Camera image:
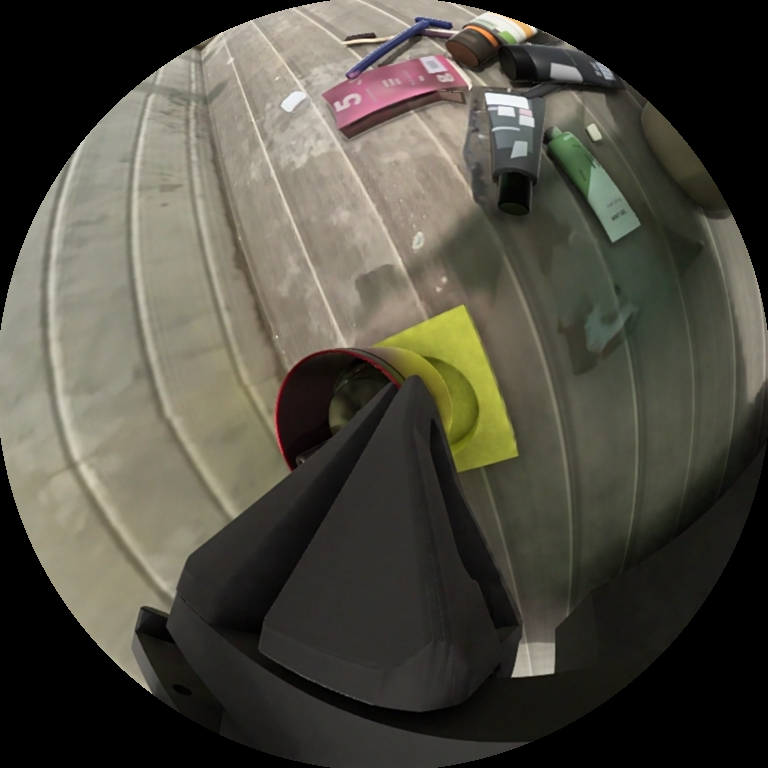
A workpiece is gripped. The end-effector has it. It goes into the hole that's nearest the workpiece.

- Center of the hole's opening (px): [421, 412]
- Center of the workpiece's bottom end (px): [390, 410]
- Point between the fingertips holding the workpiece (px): [411, 391]
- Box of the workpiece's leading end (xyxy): [338, 347, 452, 467]
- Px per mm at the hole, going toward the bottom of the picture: 1.5
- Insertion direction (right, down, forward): [0.35, -0.28, 0.90]
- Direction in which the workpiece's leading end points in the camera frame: [0.41, -0.13, 0.90]
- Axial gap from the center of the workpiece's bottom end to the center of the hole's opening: 20.6 mm
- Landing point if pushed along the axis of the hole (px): [401, 397]
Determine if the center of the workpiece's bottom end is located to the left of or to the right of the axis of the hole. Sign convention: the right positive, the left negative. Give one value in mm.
-12.6
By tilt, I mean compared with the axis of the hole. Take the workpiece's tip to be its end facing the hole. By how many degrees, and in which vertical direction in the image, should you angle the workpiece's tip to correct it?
8° up
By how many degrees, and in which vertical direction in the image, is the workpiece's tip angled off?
8° down
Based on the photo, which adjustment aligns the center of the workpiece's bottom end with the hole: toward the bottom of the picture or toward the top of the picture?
Down
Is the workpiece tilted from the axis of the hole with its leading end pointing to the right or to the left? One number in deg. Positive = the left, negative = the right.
-4
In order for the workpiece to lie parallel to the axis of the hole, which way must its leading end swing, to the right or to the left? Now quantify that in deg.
Left, 4°
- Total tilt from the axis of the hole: 9°
